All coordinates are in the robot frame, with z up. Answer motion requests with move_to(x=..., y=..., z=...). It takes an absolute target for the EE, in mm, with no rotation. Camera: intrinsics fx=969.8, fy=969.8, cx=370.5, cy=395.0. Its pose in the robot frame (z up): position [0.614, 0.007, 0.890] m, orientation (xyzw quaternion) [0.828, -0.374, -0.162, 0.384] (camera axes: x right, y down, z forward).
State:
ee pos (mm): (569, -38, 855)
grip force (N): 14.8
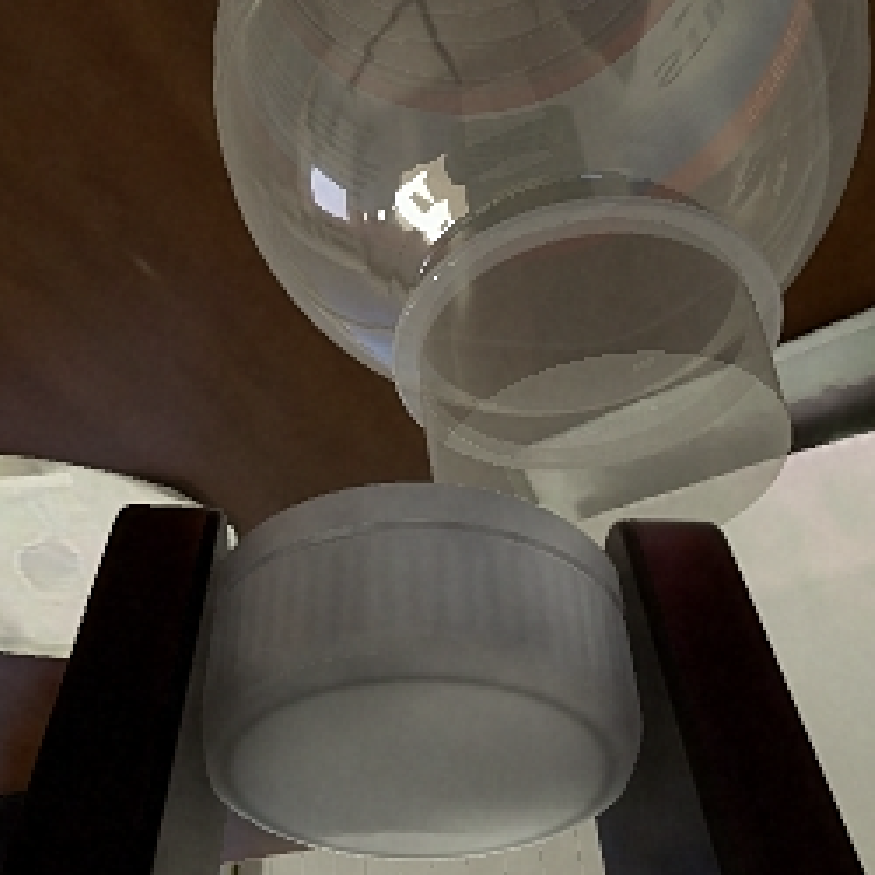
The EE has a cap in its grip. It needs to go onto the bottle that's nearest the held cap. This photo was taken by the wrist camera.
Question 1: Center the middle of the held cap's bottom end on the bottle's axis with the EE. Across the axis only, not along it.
move_to(x=583, y=-44, z=855)
